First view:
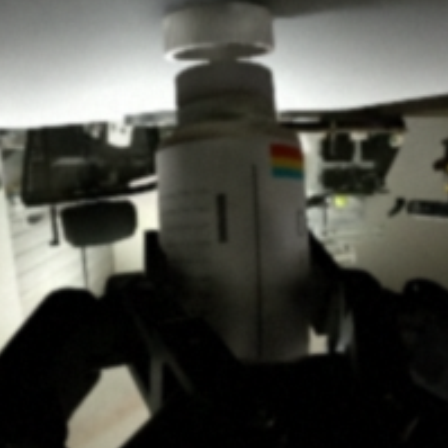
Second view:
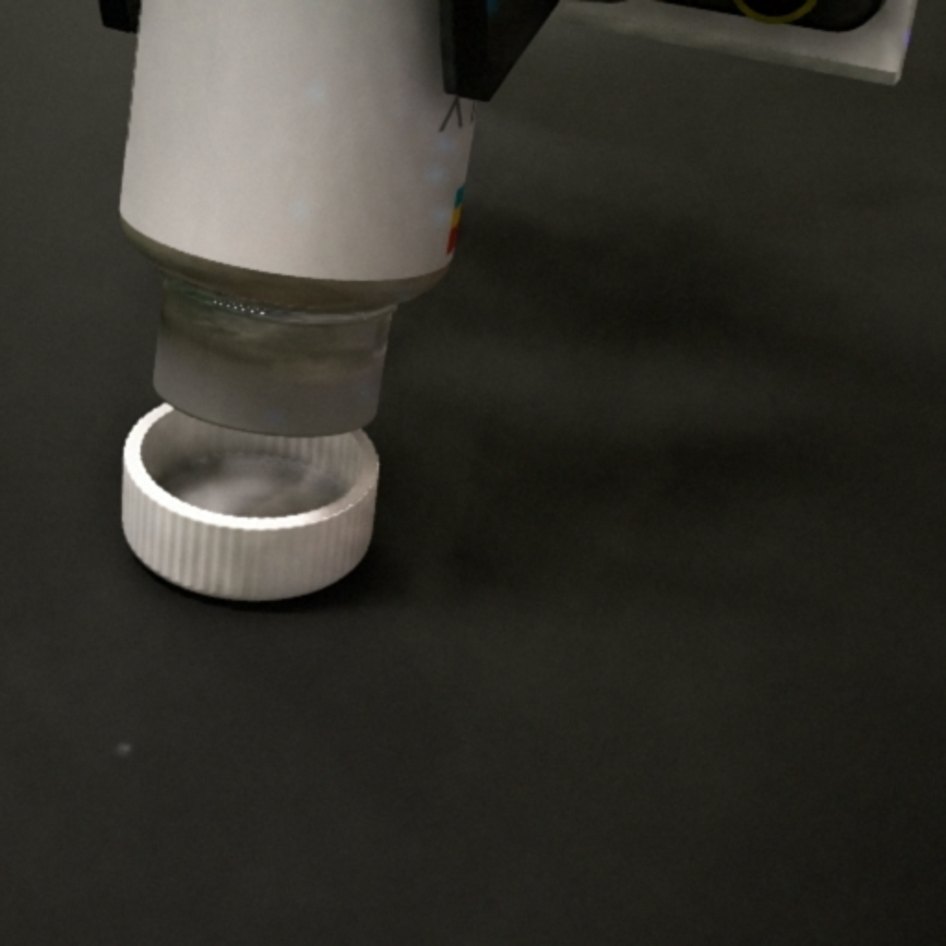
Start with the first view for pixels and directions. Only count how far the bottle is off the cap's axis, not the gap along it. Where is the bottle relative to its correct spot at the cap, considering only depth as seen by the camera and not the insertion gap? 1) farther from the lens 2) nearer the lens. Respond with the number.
2

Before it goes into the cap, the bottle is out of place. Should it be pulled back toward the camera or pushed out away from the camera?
Pushed out

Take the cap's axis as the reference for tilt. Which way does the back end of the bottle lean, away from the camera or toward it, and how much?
Toward the camera, 13 degrees.

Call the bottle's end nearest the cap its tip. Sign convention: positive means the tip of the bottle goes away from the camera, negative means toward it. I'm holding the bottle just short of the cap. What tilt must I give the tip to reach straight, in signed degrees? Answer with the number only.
-13

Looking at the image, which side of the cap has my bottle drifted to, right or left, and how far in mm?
Right, 1 mm

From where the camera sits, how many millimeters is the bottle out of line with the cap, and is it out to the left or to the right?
1 mm, to the right
